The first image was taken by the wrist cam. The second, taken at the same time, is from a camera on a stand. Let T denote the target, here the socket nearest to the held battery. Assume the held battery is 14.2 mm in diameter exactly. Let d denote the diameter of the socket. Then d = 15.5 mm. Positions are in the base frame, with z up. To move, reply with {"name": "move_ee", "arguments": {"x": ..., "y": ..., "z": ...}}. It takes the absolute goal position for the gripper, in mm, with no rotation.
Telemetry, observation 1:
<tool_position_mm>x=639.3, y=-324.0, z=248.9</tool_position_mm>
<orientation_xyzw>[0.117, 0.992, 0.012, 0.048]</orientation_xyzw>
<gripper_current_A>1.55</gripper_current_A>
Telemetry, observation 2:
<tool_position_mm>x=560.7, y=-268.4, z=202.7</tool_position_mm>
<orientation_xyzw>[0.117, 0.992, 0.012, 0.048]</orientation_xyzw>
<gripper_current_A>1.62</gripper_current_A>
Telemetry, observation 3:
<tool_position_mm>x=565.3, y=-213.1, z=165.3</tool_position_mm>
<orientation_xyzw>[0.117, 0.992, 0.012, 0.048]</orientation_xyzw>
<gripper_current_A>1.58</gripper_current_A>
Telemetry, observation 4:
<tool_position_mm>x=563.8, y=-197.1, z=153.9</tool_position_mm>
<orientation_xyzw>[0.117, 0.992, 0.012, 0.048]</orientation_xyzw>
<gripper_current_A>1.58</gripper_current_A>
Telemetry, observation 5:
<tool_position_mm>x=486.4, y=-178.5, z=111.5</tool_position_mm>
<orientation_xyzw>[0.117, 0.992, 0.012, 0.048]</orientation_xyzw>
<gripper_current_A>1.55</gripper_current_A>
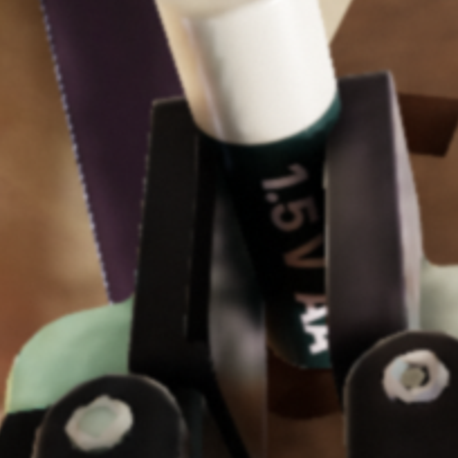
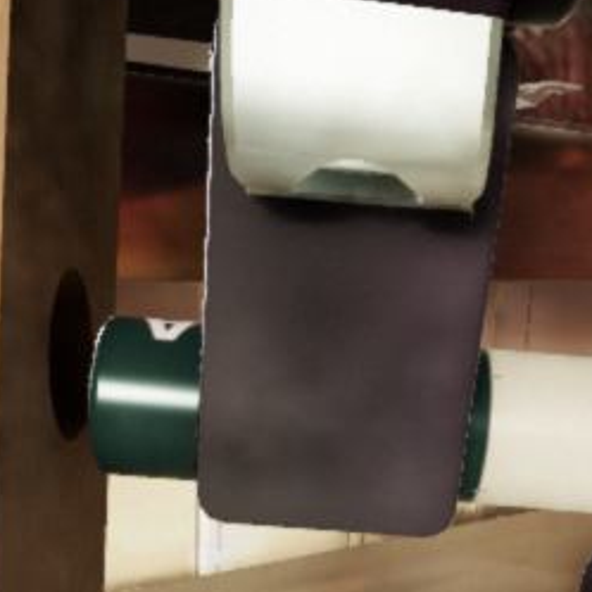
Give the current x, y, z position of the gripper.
x=486.4, y=-178.5, z=111.5

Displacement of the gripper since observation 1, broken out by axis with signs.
x=-152.9, y=145.5, z=-137.4

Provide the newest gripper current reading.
1.55 A
